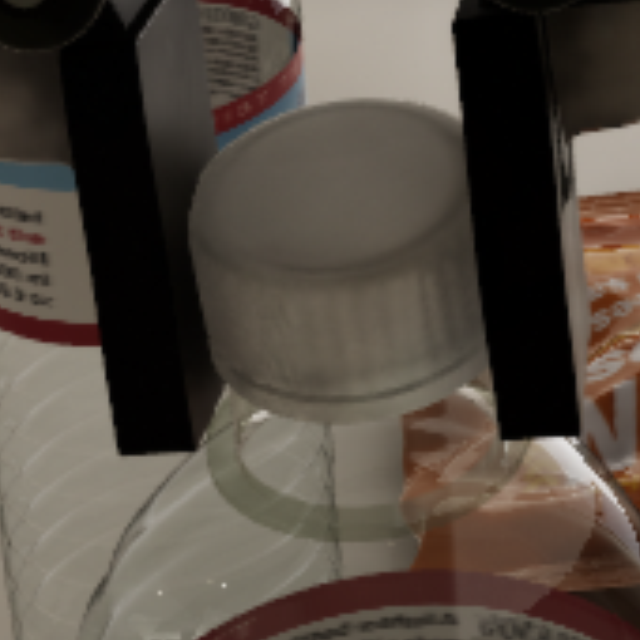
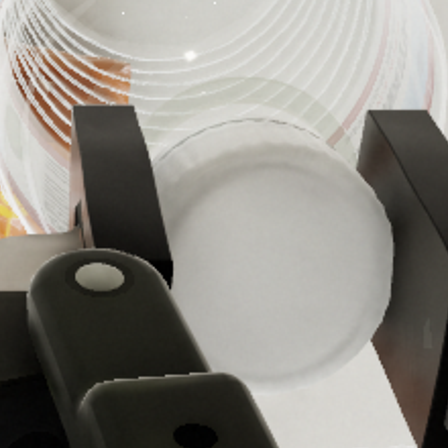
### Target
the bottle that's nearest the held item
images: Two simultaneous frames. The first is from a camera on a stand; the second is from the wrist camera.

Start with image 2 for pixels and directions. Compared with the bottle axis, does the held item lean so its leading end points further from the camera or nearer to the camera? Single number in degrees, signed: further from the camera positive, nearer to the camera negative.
+7
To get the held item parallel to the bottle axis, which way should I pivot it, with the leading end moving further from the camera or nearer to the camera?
Nearer
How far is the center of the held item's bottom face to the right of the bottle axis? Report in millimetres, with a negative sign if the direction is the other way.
-0.4
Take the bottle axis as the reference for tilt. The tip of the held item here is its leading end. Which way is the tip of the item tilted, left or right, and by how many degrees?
Left, 5 degrees
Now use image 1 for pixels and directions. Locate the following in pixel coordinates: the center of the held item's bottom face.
[364, 311]
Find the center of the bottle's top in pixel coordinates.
[368, 423]
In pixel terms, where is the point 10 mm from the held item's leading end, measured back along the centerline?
[348, 222]
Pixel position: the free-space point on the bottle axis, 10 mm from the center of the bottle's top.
[360, 328]
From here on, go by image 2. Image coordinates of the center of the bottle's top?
[238, 201]
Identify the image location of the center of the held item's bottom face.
[245, 239]
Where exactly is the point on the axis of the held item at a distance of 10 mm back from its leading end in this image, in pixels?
[260, 264]
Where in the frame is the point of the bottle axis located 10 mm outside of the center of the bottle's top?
[247, 233]
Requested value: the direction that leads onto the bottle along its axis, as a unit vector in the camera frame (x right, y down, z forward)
[-0.01, -0.48, 0.88]
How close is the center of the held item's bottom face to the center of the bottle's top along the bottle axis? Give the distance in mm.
11.7 mm
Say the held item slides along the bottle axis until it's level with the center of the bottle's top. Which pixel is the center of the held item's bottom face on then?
[235, 201]
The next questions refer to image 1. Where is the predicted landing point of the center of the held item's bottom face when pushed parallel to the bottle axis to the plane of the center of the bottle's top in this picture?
[372, 422]
